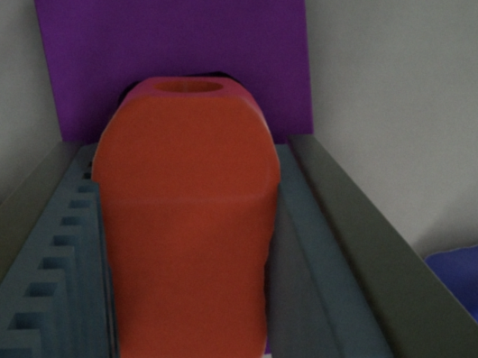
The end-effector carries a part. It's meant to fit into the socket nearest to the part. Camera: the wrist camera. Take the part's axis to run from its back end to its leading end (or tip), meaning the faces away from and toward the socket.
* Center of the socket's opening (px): x=194, y=205
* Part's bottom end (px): x=189, y=209
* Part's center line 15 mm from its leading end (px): x=186, y=257
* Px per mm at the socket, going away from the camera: 6.7
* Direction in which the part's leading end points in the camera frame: [0.01, -0.30, 0.95]
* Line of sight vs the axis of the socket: 22 degrees
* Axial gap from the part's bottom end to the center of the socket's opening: 5 mm
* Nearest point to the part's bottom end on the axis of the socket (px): x=194, y=220
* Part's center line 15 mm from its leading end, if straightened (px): x=187, y=261

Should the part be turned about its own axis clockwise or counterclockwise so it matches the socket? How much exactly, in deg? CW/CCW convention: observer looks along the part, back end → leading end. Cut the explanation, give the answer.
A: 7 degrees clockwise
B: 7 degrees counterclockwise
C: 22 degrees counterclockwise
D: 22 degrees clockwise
B

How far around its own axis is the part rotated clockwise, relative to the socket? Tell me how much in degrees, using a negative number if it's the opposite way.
7

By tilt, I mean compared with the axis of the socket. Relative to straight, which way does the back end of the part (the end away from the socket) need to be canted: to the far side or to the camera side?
Far side

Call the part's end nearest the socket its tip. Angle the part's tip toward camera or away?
toward

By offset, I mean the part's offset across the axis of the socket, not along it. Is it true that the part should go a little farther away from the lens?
Yes

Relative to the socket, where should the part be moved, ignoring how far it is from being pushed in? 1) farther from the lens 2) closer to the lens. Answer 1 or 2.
1
